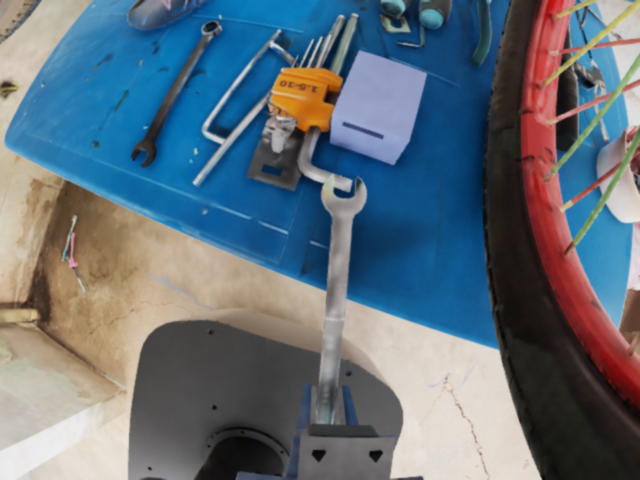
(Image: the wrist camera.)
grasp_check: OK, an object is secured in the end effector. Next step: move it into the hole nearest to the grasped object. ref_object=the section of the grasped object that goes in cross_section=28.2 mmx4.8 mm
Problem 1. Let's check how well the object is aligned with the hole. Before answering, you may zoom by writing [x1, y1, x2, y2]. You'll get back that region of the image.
[240, 70, 520, 350]
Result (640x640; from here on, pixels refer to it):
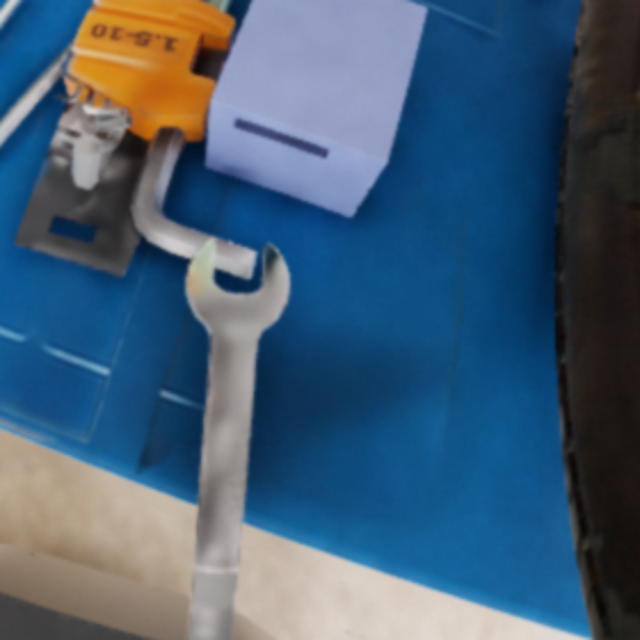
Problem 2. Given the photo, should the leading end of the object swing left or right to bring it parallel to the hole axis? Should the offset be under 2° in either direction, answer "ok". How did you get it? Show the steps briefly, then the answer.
Leading end at [240, 241]
50 mm back along its center line: [227, 424]
If it were straight, that would be at [179, 413]
The difference has a component of 49.5 px right
At about 3.82 px/mm, that's 49.5 / 3.82 = 13.0 mm
Its tail end leans asin(13.0 / 50) = 15° that way, so its leading end points left
=> Right
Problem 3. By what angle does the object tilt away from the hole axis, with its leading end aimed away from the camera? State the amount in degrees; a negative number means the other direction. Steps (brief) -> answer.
If it were straight, the object would be seen about 70° from end-on
It's seen about 73° from end-on
Its tail end leans 73 - 70 = 3° farther from the camera, so its leading end points closer to the camera
=> -3
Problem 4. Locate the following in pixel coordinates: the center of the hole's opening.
[280, 137]
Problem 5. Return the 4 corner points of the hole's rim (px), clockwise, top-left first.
[233, 116], [329, 149], [325, 158], [232, 126]
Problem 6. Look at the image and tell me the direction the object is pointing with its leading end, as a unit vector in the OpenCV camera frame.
[0.08, -0.99, 0.08]
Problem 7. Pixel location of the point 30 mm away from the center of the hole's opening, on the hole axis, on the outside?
[249, 225]
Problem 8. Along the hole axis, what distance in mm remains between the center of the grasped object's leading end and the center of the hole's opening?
36.4 mm
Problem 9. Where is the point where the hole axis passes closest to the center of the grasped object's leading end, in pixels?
[242, 245]
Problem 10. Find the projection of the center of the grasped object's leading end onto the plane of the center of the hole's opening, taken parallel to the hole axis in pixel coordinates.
[279, 133]
